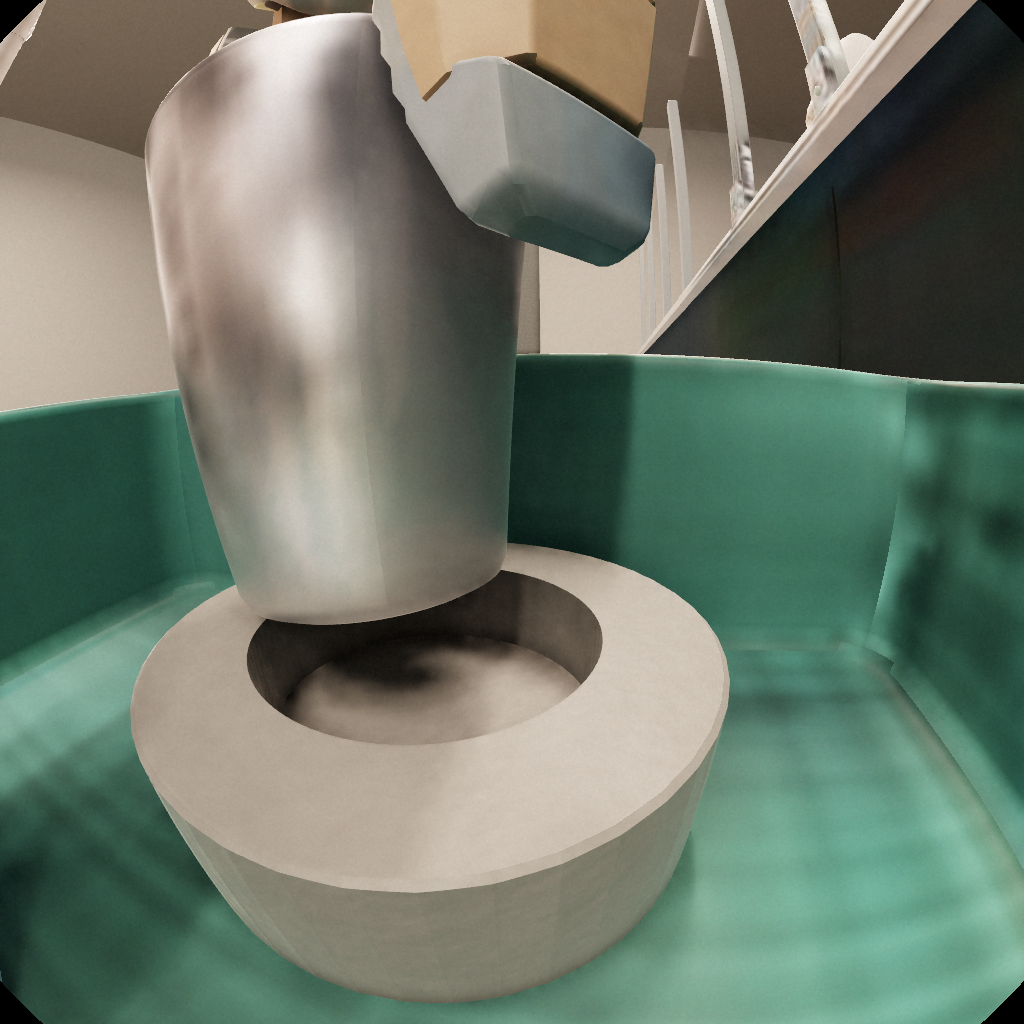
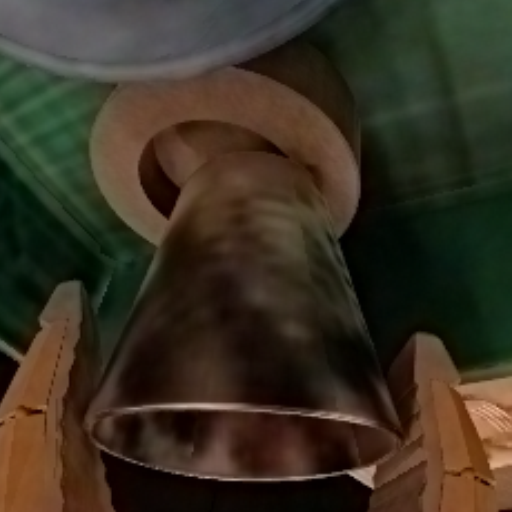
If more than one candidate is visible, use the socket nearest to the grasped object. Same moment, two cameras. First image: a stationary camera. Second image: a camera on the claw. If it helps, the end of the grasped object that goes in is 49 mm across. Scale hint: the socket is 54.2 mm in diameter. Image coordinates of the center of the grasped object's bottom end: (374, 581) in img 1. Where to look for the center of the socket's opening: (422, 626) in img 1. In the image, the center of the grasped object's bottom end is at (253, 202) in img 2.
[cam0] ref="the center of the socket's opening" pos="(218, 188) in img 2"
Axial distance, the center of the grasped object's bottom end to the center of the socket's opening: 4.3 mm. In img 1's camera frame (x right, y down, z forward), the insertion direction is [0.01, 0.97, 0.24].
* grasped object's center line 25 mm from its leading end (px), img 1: (353, 430)
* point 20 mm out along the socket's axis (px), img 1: (412, 498)
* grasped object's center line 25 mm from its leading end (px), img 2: (249, 267)
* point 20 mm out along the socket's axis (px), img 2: (203, 235)
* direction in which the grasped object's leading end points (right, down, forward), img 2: [0.01, -0.72, 0.69]
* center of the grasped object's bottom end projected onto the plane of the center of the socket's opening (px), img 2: (255, 192)
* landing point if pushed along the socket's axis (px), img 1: (376, 604)

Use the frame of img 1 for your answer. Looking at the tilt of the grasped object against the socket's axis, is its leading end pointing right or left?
right

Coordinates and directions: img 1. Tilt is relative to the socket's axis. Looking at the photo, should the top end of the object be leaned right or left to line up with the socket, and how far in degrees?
Right, 4°

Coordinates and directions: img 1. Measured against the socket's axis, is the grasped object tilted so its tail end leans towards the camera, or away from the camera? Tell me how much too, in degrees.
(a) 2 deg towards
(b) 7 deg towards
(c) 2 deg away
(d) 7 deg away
d

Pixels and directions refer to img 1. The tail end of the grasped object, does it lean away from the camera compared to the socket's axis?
yes

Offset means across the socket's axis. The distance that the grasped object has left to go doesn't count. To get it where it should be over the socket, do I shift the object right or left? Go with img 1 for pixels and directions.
right

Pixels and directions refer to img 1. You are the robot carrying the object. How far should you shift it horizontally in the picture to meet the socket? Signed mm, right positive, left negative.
+6.9 mm

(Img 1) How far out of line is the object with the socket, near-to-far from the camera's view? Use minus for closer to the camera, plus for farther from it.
+9.9 mm

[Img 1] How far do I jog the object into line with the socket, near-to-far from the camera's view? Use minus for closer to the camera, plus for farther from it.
-9.9 mm
